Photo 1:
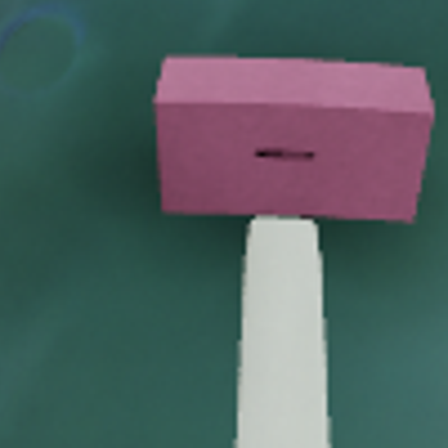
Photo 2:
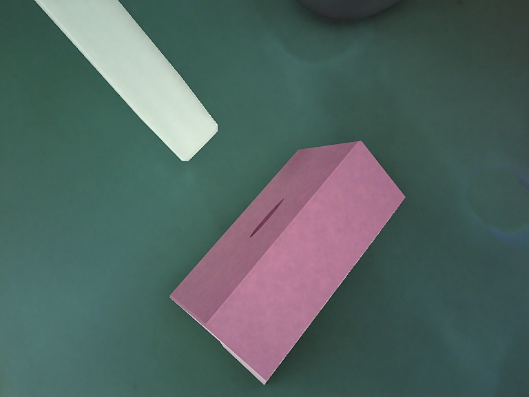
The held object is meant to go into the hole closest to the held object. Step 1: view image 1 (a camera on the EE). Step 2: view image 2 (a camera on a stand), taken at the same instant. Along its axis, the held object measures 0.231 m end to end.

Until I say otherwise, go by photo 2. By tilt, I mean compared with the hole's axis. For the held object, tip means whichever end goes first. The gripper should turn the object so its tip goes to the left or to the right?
So the tip goes to the right.

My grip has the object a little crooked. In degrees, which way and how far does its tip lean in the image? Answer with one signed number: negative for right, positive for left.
2.3°

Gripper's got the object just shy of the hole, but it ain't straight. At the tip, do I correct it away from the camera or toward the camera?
Toward

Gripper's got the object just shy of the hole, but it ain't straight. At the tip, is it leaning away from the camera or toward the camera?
Away

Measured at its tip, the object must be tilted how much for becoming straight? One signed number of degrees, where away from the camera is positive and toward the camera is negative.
-8.3°

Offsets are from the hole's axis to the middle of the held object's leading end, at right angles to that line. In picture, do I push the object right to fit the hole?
No
